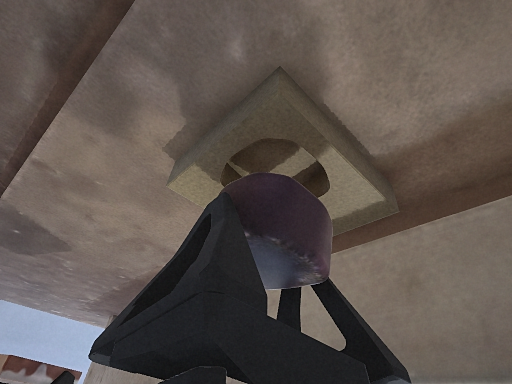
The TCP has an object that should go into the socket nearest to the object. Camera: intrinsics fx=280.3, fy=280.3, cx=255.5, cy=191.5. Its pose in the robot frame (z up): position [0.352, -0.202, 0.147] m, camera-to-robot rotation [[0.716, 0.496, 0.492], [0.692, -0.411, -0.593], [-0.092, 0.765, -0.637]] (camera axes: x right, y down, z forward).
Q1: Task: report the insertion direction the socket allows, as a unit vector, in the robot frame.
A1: [0.00, 0.00, -1.00]
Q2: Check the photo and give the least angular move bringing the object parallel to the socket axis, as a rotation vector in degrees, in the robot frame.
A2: [-7, 4, 0]
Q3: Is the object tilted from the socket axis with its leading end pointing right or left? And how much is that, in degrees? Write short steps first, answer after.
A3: Leading end at (272, 211)
30 mm back along its center line: (261, 257)
If it were straight, that would be at (269, 257)
The difference has a component of 7.4 px left
At about 1.89 px/mm, that's 7.4 / 1.89 = 3.9 mm
Its tail end leans asin(3.9 / 30) = 7° that way, so its leading end points right
Final answer: 7° right
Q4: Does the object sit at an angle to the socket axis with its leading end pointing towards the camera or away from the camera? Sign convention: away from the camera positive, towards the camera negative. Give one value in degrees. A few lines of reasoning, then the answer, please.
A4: Leading end at (272, 211)
30 mm back along its center line: (261, 257)
If it were straight, that would be at (269, 257)
The difference has a component of 0.9 px away from the camera
At about 0.87 px/mm, that's 0.9 / 0.87 = 1.0 mm
Its tail end leans asin(1.0 / 30) = 2° that way, so its leading end points towards the camera
Final answer: -2
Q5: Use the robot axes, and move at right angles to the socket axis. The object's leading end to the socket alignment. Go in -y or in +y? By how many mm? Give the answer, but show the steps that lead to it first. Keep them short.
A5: Move right ≈ -0.4 mm, along [0.72, 0.70, 0.00]
Move away from the camera ≈ 0.5 mm, along [0.70, -0.72, 0.00]
y: -0.4 × 0.7 + 0.5 × -0.72 = -0.6 mm
Final answer: 0.6 mm -y
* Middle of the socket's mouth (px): (273, 183)
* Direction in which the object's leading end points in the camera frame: [0.22, -0.77, 0.60]
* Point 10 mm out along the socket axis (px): (272, 195)
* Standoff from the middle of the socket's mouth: 22.6 mm
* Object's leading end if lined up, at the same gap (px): (271, 211)
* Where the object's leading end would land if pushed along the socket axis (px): (274, 183)
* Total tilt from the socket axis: 8°
